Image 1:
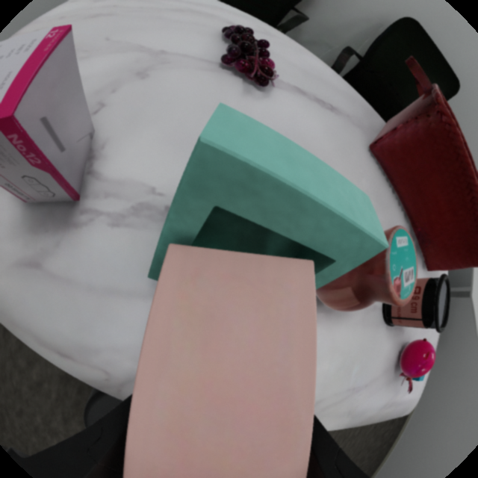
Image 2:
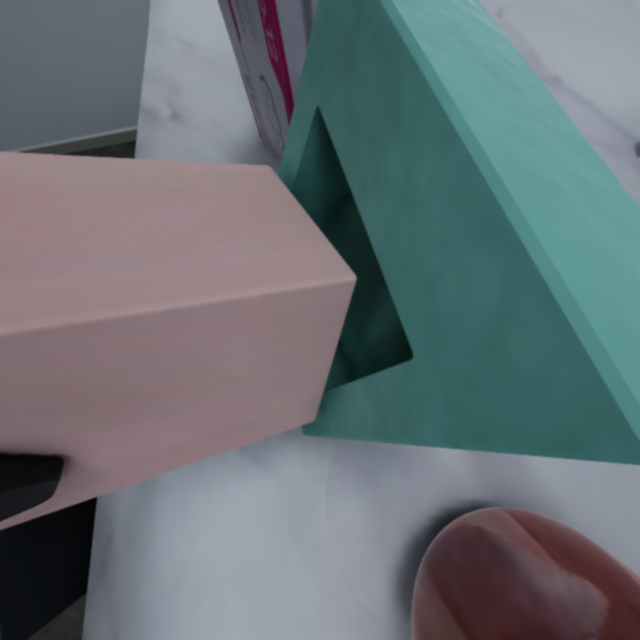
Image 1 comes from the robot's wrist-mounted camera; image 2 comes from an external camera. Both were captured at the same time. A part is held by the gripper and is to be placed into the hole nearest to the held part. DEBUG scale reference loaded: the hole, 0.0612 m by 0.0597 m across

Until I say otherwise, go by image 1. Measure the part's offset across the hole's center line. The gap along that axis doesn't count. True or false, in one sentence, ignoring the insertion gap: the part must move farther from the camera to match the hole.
False, it must not move farther from the camera.

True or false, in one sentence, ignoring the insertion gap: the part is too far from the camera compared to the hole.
True, it is too far from the camera.

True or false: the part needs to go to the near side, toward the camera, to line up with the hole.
True

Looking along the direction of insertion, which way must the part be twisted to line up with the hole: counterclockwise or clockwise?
clockwise

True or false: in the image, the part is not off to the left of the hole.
False

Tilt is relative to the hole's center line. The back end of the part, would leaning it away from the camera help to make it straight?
No

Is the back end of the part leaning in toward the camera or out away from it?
away

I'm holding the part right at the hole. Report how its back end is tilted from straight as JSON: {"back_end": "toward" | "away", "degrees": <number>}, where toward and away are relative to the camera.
{"back_end": "away", "degrees": 3}
